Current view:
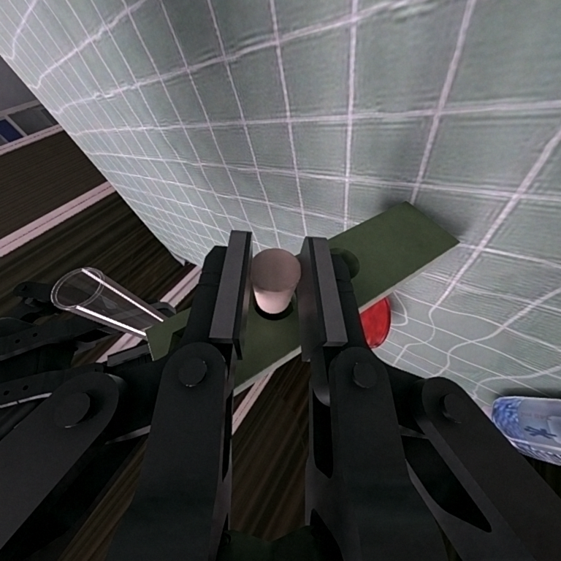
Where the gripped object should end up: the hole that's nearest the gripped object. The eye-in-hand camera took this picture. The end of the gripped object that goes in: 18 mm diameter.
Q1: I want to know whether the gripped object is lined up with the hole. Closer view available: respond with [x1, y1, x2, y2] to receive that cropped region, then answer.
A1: [210, 250, 310, 350]
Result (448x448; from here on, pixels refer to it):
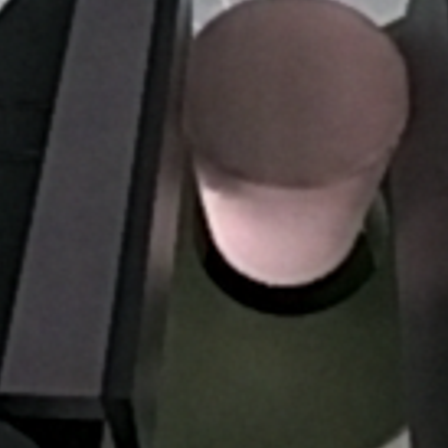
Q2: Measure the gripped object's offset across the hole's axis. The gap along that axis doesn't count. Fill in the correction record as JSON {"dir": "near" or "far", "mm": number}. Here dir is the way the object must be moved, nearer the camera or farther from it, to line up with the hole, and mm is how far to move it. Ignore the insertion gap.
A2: {"dir": "far", "mm": 1.8}
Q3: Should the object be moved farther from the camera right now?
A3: Yes
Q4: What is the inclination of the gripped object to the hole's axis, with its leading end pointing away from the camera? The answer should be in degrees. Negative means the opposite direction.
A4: 0
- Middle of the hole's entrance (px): (289, 221)
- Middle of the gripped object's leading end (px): (285, 216)
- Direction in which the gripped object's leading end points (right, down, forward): [-0.06, 0.49, 0.87]
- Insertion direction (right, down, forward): [-0.03, 0.49, 0.87]
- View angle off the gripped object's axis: 24°
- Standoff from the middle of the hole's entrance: 5.3 mm
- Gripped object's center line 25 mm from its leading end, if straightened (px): (283, 93)
